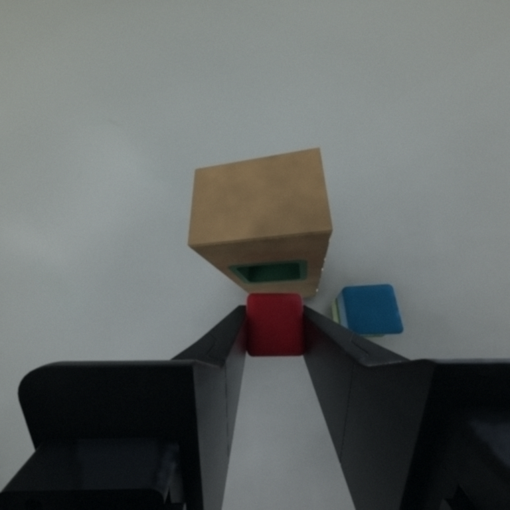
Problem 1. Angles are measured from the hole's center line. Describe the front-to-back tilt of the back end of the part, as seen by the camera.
Leaning away from the camera
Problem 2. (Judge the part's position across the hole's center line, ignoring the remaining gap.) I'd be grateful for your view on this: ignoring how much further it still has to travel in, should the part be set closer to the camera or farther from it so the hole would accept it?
closer
